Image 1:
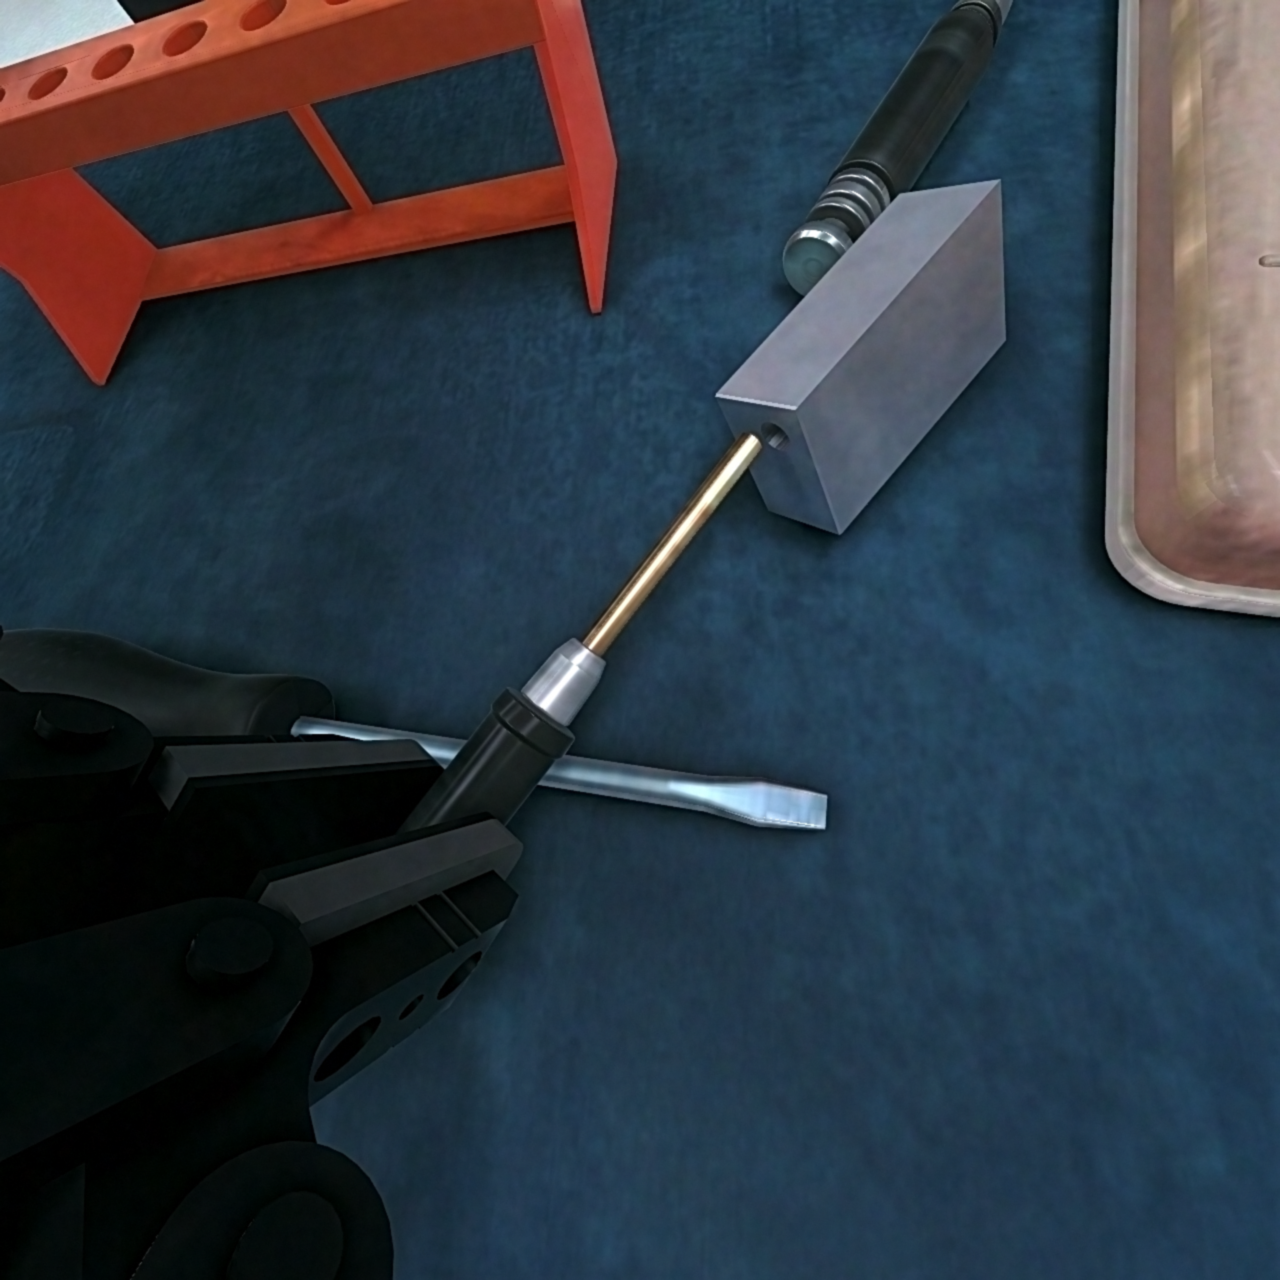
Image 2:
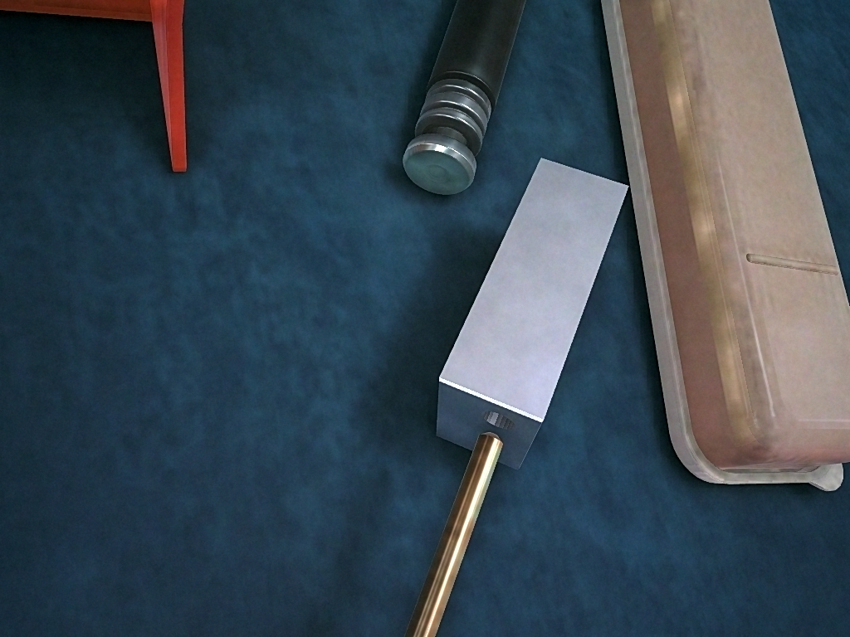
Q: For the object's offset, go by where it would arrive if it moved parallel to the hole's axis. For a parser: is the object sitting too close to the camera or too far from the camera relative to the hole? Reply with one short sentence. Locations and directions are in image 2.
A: It is too close to the camera.

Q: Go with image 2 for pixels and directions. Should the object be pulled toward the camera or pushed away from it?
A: pushed

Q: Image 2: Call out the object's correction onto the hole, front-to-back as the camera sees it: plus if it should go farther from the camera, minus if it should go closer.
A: +3 mm

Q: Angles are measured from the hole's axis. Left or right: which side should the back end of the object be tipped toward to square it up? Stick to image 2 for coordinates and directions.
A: Left

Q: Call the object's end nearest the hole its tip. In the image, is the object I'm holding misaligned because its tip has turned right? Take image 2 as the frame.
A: No

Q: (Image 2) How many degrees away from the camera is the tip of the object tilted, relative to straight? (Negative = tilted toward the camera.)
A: -3.6°

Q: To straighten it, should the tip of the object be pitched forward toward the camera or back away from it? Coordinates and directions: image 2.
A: The tip should be pitched back away from the camera.

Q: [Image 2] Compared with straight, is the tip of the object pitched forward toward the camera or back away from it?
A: The tip is pitched forward toward the camera.
